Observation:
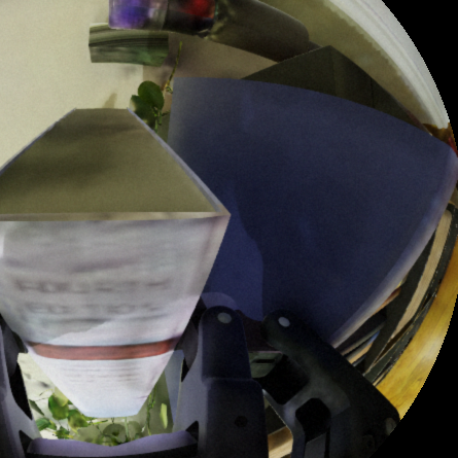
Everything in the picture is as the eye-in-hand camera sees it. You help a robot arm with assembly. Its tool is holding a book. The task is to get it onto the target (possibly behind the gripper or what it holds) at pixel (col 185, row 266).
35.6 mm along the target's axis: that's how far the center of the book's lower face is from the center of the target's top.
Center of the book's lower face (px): (133, 267)
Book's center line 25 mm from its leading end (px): (102, 268)
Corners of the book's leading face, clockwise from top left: (128, 100), (229, 220), (136, 414), (121, 273)
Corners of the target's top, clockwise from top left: (173, 73), (452, 149), (174, 427), (147, 277)
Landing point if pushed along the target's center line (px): (175, 266)

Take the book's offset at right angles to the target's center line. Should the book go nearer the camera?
Yes

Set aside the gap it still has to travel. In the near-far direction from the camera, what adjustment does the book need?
Move it nearer the camera.

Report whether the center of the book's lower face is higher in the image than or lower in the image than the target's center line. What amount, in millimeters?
0.6 mm higher

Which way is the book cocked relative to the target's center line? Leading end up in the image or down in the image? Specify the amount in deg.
0.7 degrees up
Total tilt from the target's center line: 0.7 degrees
